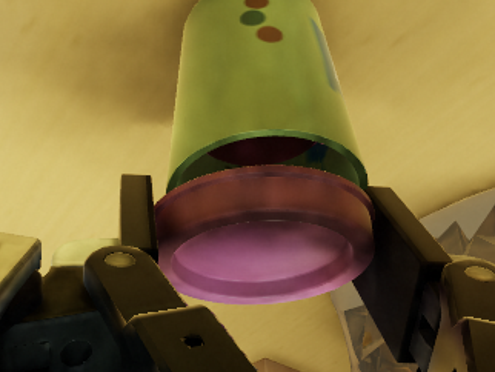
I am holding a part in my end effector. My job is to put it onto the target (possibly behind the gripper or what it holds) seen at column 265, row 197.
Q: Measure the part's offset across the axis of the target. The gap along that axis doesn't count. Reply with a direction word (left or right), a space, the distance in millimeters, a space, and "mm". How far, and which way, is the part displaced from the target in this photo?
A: left 2 mm
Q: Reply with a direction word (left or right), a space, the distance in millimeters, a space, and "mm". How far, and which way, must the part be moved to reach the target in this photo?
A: right 2 mm
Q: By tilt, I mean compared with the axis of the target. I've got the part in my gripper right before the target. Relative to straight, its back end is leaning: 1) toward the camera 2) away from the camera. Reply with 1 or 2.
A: 2
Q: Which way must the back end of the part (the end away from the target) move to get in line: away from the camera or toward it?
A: Toward it
